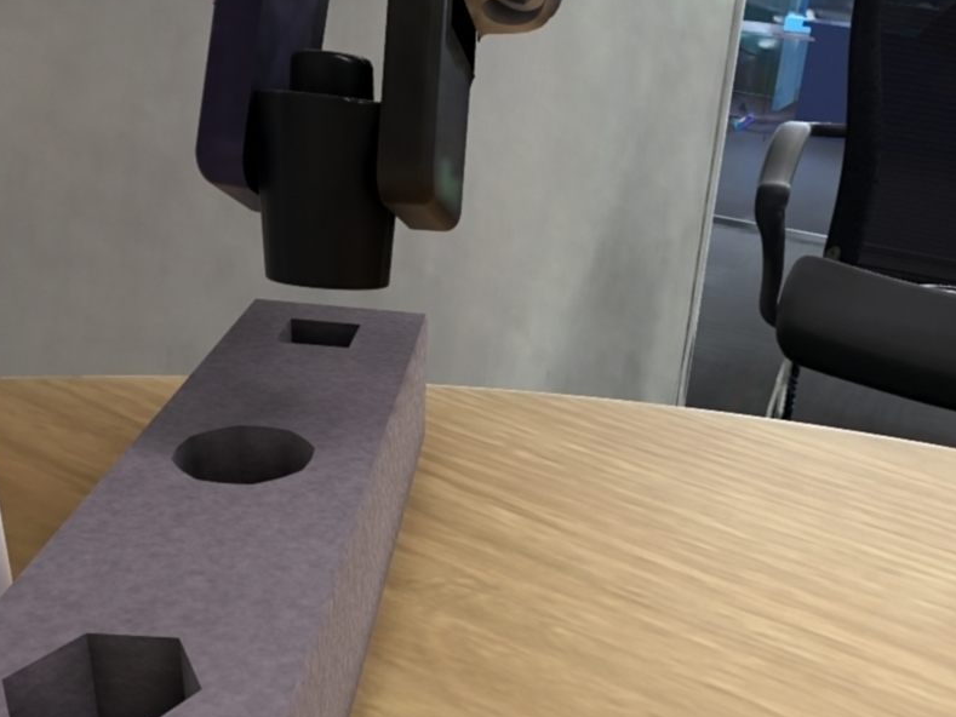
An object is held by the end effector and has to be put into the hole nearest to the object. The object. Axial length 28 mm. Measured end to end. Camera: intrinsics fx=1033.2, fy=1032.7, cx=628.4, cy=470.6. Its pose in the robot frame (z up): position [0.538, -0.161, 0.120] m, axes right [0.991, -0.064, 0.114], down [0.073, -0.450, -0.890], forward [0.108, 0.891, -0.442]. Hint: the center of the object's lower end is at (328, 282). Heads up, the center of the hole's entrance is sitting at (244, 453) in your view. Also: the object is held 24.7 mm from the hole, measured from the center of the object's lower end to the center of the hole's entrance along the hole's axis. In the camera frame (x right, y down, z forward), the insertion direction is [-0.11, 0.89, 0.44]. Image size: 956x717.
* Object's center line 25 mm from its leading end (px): (332, 80)
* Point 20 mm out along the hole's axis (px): (237, 314)
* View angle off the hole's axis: 64°
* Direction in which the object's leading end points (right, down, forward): [-0.10, 0.96, 0.27]
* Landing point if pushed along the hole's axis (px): (330, 451)
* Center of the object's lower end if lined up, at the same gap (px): (235, 280)
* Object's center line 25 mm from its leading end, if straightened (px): (325, 80)
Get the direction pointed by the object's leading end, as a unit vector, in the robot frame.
[0.00, -0.19, -0.98]
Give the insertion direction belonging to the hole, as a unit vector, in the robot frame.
[0.00, 0.00, -1.00]
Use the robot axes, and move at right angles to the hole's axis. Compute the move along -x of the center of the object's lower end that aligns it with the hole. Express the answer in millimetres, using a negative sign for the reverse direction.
+11.2
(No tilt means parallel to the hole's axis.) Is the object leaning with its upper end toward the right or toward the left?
Its upper end is leaning toward the right.
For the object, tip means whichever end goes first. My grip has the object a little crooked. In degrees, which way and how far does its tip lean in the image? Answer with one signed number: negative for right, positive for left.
2°
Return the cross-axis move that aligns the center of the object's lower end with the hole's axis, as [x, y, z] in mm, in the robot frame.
[-11.2, -2.5, 0.0]
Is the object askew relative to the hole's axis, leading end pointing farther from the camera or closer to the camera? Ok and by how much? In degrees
Closer, 11°
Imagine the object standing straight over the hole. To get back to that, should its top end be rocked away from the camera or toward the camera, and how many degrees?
Toward the camera, 11 degrees.
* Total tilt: 11°
